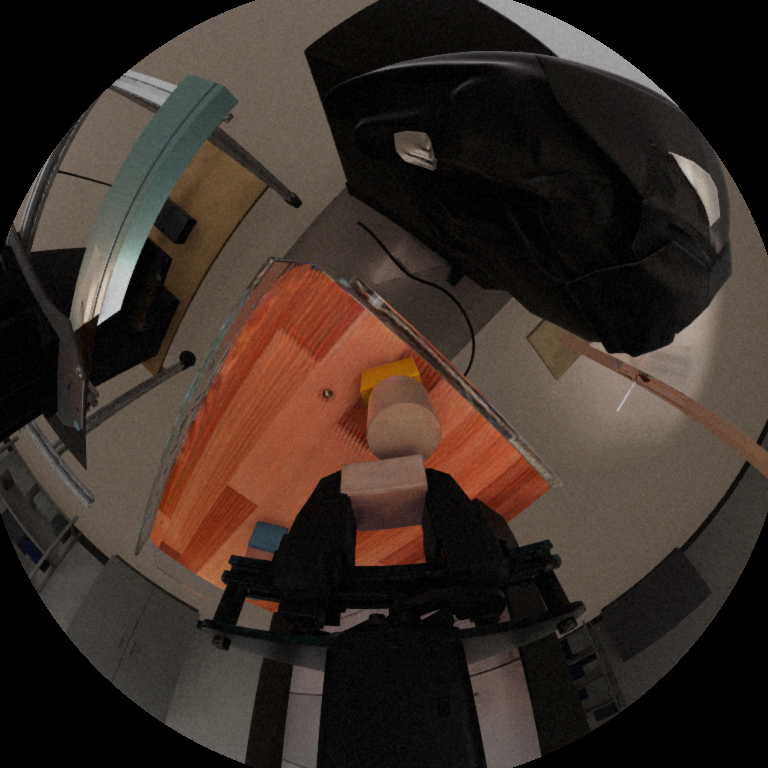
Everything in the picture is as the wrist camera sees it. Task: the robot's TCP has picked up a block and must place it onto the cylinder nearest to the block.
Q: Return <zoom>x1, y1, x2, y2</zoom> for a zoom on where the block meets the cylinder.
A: <zoom>280, 370, 480, 570</zoom>
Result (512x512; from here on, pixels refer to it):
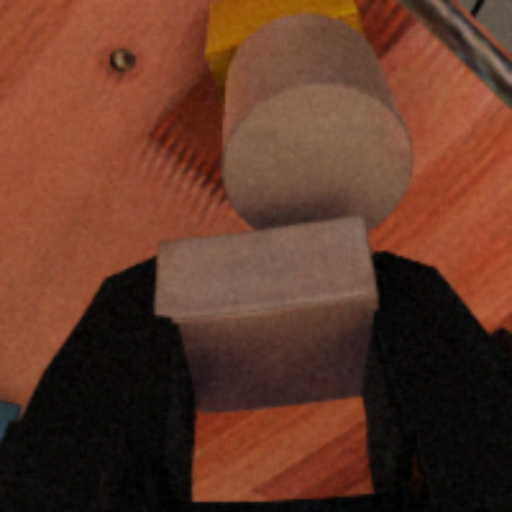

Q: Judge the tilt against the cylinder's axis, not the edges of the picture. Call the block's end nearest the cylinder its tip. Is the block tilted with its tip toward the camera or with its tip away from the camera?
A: It's tilted 12.1° with its tip toward the camera.

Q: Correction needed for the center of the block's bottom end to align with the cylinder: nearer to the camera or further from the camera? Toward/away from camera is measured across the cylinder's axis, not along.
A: nearer

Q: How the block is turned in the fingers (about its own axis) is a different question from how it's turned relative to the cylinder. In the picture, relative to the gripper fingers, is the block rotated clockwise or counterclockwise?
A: It's rotated counterclockwise.

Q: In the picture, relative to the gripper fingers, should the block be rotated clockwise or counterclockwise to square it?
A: It should be rotated clockwise.
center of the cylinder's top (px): [318, 172]
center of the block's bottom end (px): [273, 285]
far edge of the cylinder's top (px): [324, 248]
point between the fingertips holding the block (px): [275, 315]
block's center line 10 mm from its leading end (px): [276, 338]
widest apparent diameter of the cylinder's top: 194 px
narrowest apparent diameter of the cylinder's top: 163 px
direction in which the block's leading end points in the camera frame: [-0.05, -0.55, 0.83]
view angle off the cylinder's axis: 32.7°
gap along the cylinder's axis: 4.3 mm
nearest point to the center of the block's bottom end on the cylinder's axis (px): [321, 188]
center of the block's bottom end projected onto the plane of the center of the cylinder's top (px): [272, 268]
